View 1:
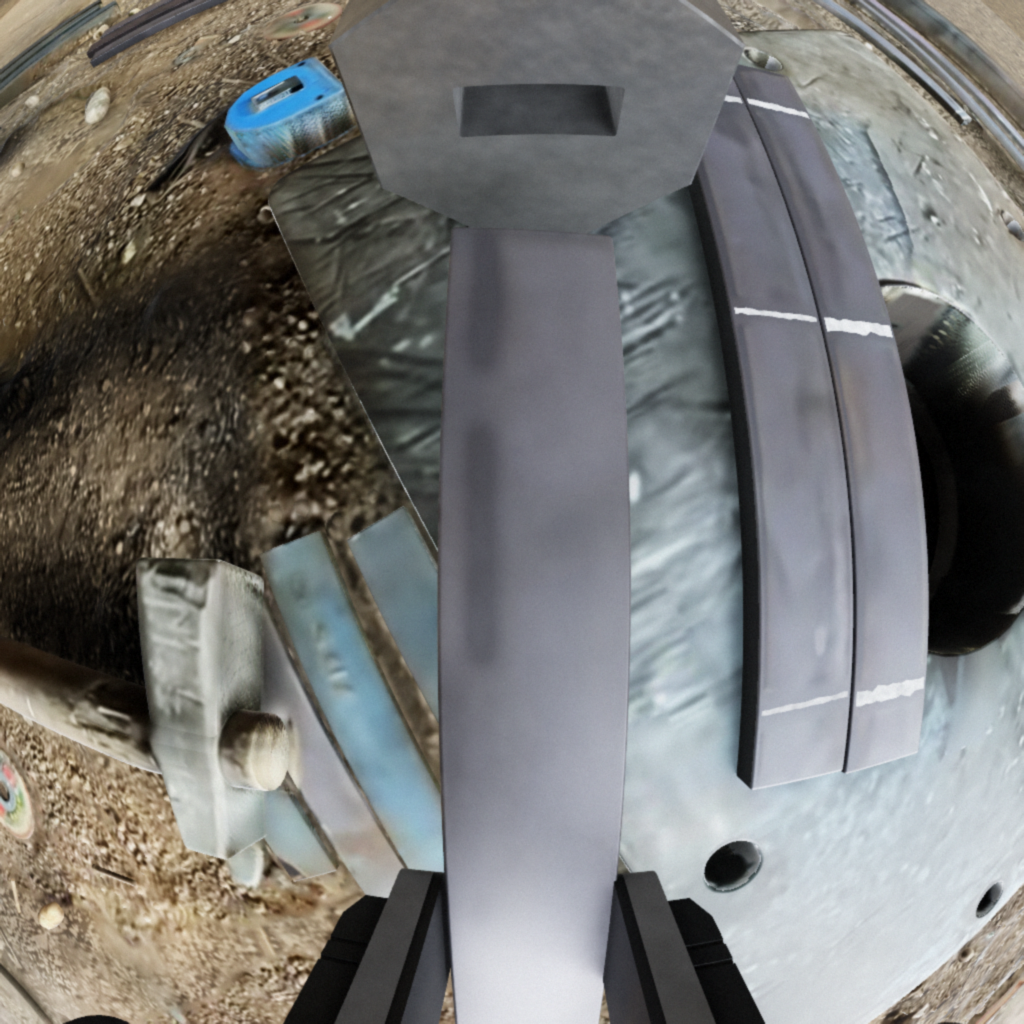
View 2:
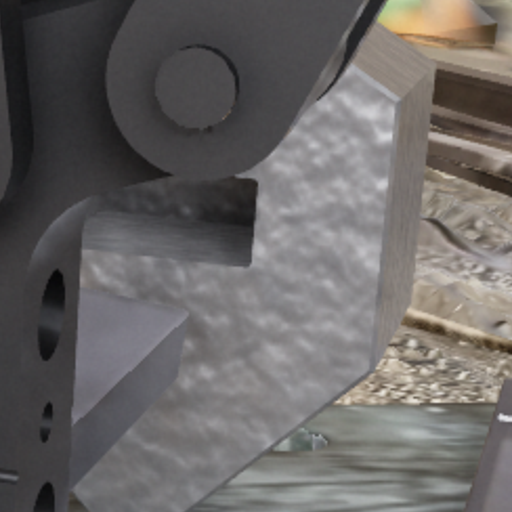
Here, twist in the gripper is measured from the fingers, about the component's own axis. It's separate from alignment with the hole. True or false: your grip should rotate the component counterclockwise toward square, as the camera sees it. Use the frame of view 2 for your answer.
True
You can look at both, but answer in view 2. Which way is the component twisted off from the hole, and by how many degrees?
Clockwise, 5.4°
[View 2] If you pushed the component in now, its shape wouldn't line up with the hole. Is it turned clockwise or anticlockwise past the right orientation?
It's turned clockwise past it.
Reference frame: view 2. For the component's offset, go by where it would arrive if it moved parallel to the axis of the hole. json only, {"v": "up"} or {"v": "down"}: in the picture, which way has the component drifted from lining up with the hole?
{"v": "down"}
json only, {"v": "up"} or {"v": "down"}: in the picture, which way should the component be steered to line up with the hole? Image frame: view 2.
{"v": "up"}
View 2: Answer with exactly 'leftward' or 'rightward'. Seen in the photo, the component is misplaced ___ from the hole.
leftward
